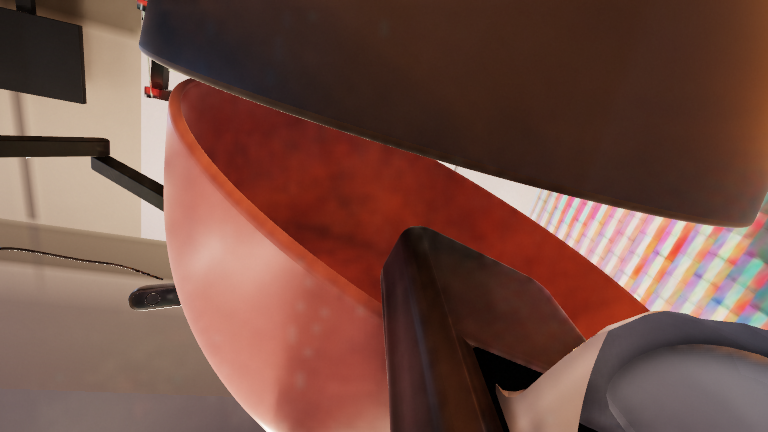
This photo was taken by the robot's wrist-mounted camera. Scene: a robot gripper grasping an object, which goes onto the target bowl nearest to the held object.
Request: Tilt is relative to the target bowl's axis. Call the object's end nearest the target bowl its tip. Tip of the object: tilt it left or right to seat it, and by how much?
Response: Left by 13°
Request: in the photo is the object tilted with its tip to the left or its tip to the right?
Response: right
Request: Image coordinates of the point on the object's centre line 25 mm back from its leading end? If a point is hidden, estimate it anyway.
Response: (413, 252)
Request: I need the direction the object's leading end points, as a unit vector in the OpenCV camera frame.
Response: [0.47, -0.82, -0.32]
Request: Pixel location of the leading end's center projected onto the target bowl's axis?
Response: (415, 179)
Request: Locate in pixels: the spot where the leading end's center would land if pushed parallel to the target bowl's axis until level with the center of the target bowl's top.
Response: (471, 130)
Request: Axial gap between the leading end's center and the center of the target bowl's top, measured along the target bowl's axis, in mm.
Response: 23.4 mm
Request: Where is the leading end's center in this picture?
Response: (448, 196)
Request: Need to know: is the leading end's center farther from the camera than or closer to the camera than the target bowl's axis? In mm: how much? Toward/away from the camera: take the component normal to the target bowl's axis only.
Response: Hard to tell from this view: probably between 17.0 mm closer and 2.0 mm farther. I'd look again from closer, or from another side.
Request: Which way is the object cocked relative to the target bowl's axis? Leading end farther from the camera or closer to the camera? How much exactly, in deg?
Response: 4° farther
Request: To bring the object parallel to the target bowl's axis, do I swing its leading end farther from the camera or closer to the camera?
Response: closer
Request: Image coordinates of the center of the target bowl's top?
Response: (434, 118)
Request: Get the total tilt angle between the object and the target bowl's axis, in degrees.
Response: 13
